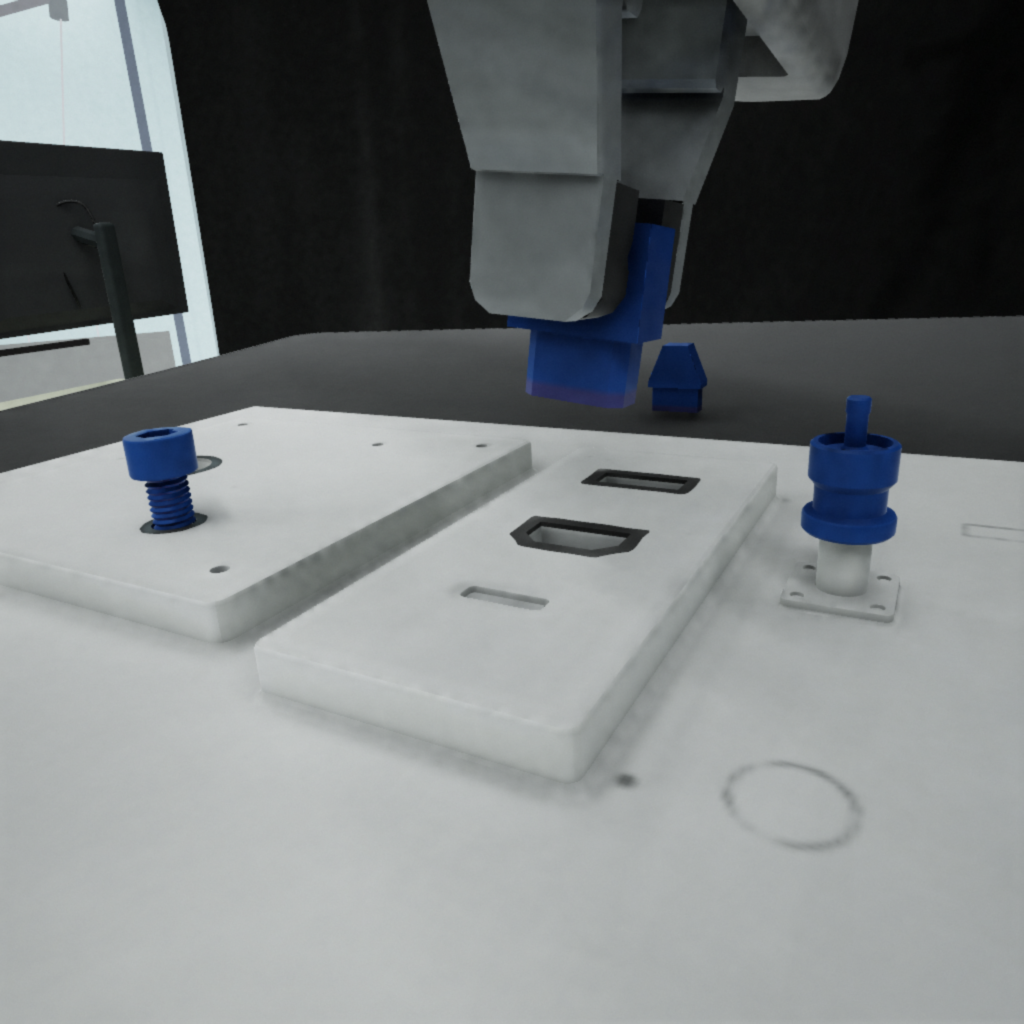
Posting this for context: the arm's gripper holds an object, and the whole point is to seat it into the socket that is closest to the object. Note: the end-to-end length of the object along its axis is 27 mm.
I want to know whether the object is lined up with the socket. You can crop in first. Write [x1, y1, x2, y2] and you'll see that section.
[380, 240, 800, 660]
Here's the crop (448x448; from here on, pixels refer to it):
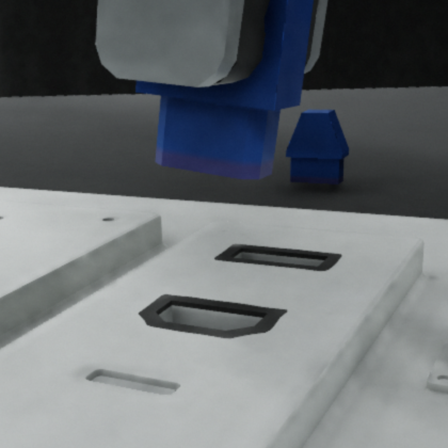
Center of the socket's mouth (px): [206, 316]
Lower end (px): [210, 169]
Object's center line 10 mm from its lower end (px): [217, 101]
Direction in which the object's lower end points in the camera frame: [-0.08, 0.94, 0.32]
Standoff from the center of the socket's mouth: 27.2 mm
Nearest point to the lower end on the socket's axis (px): [203, 158]
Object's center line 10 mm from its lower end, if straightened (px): [209, 101]
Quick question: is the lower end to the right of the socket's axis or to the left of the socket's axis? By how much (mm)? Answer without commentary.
1.1 mm right
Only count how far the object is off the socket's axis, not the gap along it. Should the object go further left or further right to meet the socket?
left
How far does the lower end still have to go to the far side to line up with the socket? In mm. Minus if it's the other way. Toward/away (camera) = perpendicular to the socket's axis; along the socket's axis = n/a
9.3
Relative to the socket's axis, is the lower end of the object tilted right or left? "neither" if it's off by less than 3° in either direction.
Left
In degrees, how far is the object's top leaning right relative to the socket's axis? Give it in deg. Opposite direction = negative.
7
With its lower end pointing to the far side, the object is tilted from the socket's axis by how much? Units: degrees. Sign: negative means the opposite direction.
-1
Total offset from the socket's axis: 9.4 mm
